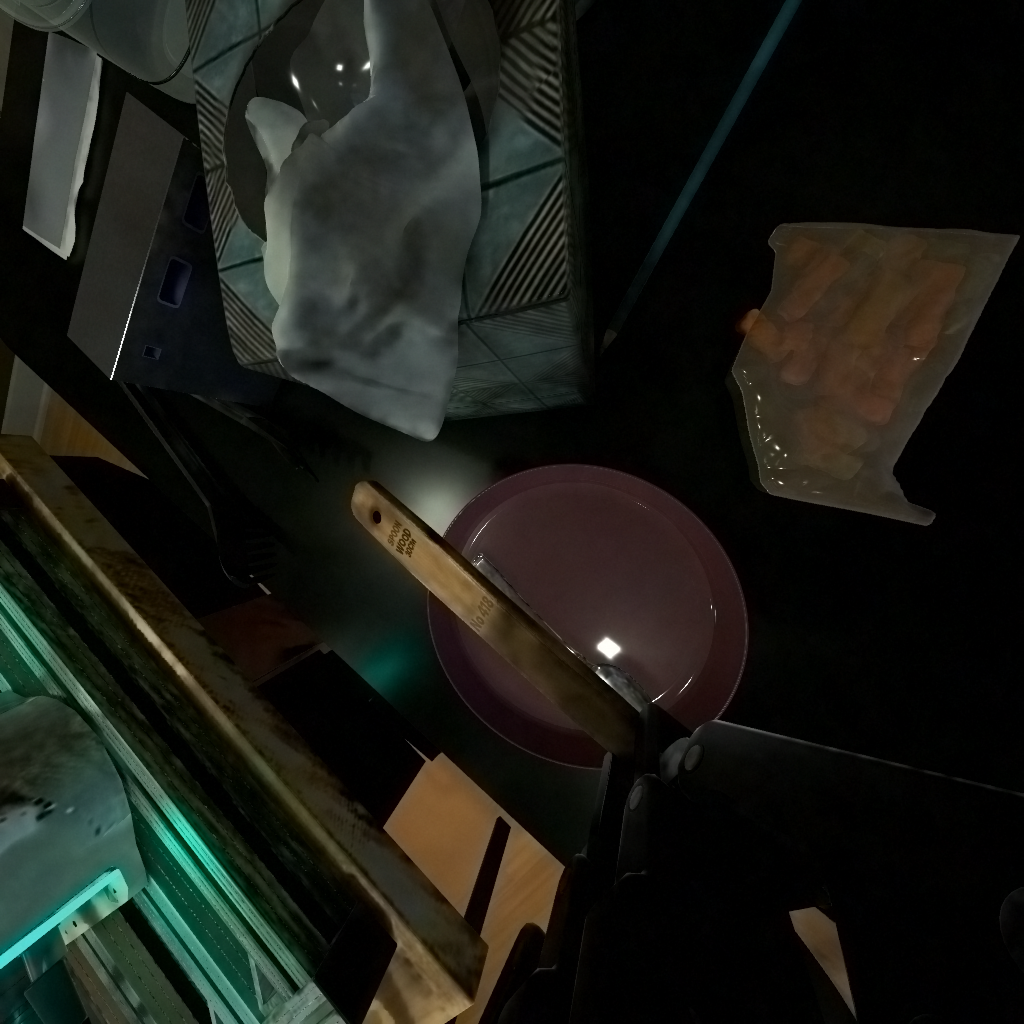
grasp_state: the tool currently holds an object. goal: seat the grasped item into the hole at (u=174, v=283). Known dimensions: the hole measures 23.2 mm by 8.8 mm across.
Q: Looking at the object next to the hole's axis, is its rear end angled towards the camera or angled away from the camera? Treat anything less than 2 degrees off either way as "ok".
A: Towards
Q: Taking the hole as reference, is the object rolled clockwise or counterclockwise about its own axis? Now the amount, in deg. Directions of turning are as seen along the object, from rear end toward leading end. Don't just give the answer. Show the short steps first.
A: Across its leading end, its midline runs from (355, 503) to (361, 481)
Matched to the hole, that would run from (353, 503) to (363, 481)
So it's rolled about 9° counterclockwise
So: 9 degrees counterclockwise
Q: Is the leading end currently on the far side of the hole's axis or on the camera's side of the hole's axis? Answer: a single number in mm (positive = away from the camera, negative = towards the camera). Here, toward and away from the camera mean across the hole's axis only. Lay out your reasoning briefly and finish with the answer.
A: Leading end at (358, 492), hole at (174, 283)
Gap along the axis ≈ 156.8 mm
Pushed straight in, it lands at (171, 319)
Its miss has a component of 29.0 px away from the camera
Scale that way ≈ 2.3 px/mm
Offset = 29.0 / 2.3 = 12.6 mm
So: 12.6
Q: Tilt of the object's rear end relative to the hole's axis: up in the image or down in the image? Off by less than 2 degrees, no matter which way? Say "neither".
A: neither
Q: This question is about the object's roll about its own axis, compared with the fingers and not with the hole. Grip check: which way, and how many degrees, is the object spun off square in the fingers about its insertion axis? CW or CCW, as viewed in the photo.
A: CCW 10°
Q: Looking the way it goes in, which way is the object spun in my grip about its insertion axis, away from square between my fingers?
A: Counterclockwise
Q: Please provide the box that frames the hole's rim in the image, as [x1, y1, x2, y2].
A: [158, 257, 191, 306]
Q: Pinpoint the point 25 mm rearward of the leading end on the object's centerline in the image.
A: (388, 520)
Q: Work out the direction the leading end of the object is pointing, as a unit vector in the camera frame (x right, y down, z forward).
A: [-0.74, -0.54, 0.39]
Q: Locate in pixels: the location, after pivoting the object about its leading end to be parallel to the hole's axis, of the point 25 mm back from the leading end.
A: (393, 524)
